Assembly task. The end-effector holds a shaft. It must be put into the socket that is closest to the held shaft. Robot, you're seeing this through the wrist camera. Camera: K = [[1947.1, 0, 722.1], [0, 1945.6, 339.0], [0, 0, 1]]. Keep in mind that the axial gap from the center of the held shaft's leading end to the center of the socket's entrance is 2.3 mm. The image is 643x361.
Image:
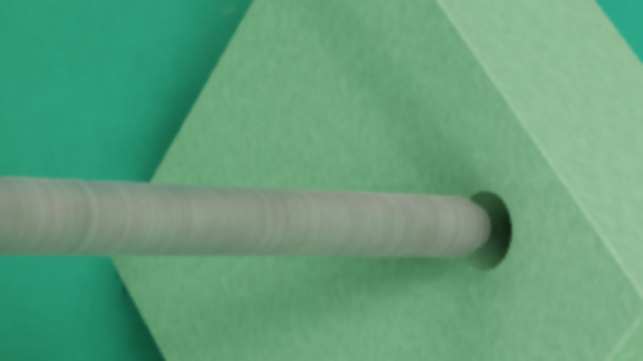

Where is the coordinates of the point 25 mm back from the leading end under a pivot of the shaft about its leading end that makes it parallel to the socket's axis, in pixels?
(323, 222)
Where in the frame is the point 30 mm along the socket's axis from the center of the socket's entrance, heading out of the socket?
(302, 225)
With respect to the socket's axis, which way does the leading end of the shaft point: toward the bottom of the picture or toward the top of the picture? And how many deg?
0°
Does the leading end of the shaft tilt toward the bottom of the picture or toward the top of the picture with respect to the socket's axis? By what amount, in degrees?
0°
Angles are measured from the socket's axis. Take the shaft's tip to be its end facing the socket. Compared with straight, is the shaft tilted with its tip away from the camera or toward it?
It's tilted with its tip away from the camera.
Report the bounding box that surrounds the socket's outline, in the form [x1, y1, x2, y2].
[457, 190, 512, 270]
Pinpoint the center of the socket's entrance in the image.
(484, 230)
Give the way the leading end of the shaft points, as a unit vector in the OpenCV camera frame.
[0.52, -0.03, 0.85]
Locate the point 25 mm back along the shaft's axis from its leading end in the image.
(346, 223)
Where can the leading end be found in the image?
(475, 226)
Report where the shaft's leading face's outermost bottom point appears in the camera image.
(474, 251)
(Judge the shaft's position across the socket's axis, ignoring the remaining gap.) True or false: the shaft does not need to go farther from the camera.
False
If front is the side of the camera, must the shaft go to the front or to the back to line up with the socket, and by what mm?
To the back, 1 mm.
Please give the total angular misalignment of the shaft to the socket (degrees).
9
